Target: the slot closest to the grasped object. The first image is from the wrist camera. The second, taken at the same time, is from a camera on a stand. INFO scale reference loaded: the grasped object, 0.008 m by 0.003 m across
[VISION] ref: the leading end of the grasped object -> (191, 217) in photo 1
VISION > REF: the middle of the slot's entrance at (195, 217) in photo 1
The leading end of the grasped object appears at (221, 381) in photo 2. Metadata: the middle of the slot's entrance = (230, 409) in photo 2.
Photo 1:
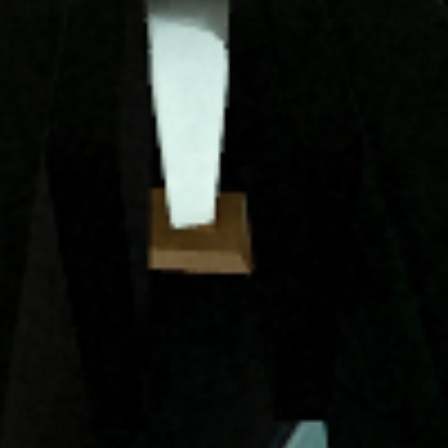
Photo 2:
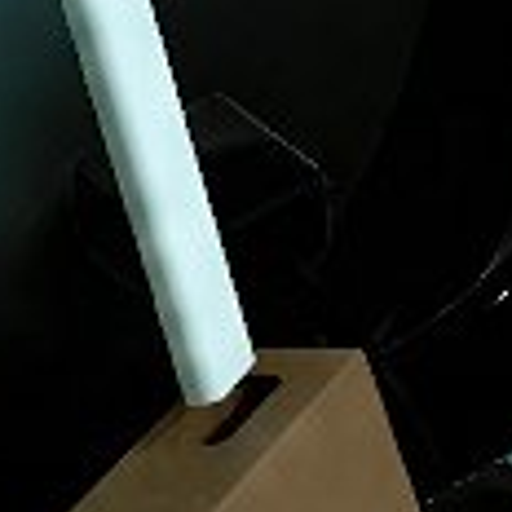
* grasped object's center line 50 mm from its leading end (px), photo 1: (190, 143)
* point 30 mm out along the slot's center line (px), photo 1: (172, 182)
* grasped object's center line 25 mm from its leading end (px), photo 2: (123, 55)
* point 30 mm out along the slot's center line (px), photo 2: (86, 40)
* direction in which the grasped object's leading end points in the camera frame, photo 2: [0.20, 0.90, 0.38]
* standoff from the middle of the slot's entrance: 2.7 mm
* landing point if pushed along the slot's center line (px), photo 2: (232, 411)
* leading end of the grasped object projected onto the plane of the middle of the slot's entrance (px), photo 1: (193, 219)
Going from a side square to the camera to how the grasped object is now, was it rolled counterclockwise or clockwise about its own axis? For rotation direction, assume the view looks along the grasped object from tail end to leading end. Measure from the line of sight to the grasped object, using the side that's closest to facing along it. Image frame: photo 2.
clockwise
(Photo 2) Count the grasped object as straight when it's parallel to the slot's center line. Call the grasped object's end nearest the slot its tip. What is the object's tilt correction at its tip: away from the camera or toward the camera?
The tip needs 6° away from the camera.
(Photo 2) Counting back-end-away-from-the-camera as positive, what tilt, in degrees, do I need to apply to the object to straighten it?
-6 degrees
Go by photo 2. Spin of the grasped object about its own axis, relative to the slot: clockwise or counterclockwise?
counterclockwise
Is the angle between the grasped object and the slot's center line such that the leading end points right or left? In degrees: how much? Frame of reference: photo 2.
left, 4°
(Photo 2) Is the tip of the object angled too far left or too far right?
Too far left
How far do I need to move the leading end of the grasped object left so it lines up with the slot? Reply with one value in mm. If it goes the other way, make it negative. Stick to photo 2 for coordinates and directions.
0.1
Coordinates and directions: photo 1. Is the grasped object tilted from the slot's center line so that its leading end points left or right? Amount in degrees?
left, 7°
